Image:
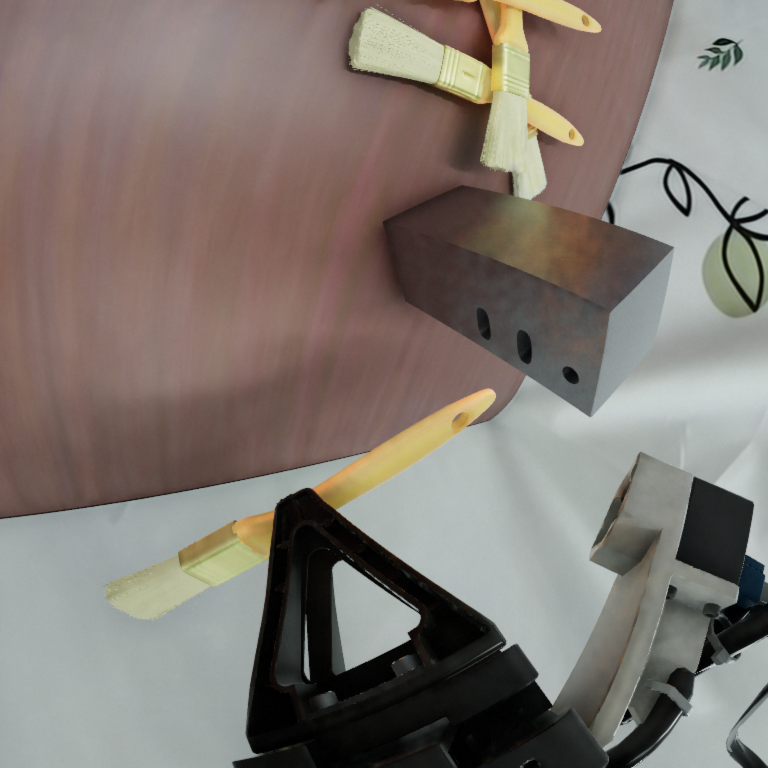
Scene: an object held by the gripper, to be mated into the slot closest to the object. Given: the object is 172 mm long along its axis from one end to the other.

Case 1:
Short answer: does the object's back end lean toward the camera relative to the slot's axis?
No
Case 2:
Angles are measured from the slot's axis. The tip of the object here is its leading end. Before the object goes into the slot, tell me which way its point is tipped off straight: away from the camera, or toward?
Toward
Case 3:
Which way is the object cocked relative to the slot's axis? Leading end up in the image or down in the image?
Down
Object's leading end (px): (494, 392)
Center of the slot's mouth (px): (524, 347)
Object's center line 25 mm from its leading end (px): (439, 428)
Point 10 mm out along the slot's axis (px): (507, 360)
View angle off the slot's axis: 56.0°
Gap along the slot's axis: 22.8 mm
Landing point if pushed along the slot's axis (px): (533, 360)
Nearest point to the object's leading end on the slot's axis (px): (484, 379)
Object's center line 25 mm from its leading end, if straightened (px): (443, 432)
